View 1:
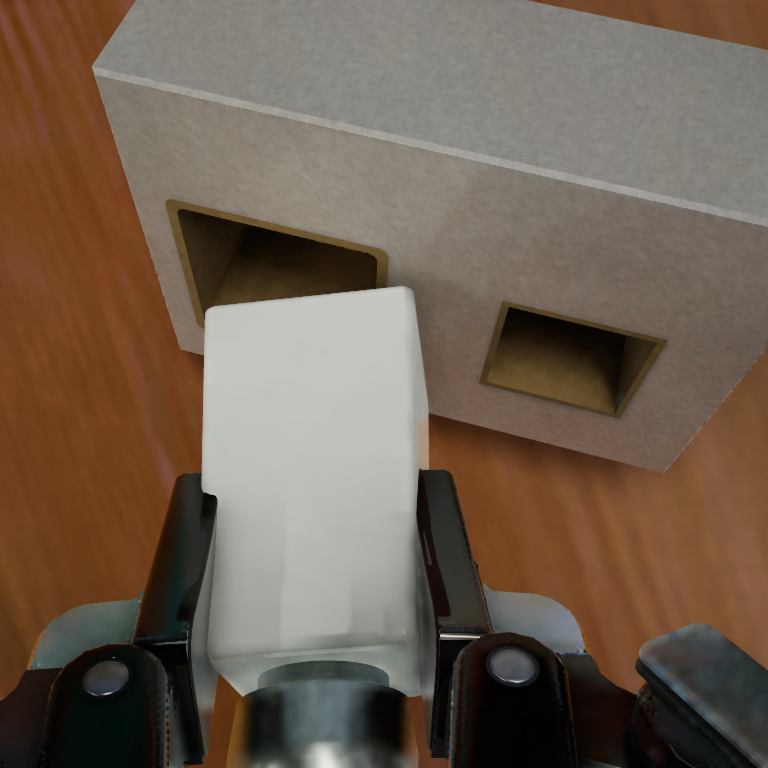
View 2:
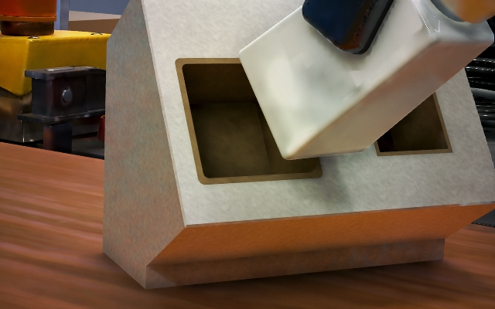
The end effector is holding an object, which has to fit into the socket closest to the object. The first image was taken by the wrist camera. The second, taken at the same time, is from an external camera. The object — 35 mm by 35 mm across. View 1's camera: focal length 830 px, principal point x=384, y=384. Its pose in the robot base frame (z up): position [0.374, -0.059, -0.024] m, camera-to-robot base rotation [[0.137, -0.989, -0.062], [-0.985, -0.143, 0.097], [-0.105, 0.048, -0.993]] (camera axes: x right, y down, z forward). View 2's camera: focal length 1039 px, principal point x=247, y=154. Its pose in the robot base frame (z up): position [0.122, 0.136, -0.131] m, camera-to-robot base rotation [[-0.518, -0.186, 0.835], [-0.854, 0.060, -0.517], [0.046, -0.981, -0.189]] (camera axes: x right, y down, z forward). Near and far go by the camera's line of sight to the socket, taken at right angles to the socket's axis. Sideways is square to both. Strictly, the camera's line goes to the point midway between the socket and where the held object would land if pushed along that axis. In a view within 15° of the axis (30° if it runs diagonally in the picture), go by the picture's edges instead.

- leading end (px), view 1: x=325, y=356
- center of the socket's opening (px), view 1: x=282, y=294
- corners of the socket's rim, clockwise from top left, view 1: x=175, y=207, x=377, y=255, x=371, y=366, x=205, y=324
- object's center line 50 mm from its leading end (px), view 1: x=324, y=626
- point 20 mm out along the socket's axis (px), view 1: x=246, y=381
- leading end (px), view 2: x=300, y=104
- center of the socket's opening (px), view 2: x=249, y=118
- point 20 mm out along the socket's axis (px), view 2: x=276, y=88
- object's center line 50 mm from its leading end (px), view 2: x=423, y=8
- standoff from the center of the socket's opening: 10.5 mm
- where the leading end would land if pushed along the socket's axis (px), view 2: x=285, y=119
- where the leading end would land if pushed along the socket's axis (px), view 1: x=341, y=311
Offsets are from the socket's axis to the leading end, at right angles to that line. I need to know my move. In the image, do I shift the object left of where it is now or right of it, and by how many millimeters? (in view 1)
Left of it, 11.6 mm
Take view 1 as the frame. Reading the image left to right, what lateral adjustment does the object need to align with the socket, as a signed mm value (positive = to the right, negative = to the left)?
-11.6 mm
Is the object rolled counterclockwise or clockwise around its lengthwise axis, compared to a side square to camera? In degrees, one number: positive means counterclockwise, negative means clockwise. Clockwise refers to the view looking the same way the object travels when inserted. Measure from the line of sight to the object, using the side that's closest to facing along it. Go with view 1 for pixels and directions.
10
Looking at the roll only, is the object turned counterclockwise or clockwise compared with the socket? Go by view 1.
counterclockwise
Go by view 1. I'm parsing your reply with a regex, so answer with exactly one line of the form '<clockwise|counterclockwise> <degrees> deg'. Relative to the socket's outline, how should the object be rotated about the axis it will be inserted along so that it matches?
clockwise 10 deg
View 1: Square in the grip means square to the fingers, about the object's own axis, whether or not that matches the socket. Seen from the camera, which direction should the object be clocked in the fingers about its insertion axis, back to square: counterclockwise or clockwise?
clockwise
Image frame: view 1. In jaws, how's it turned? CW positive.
-9°
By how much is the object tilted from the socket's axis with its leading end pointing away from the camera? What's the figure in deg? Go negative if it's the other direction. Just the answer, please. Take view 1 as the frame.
9
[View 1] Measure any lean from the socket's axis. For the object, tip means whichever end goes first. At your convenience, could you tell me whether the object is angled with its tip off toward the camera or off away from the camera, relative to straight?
Away
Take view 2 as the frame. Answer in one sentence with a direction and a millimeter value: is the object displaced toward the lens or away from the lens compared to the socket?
It is displaced 8.6 mm away from the lens.
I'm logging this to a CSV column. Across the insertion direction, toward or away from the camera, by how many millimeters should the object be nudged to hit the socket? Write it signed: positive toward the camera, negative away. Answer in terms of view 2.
8.6
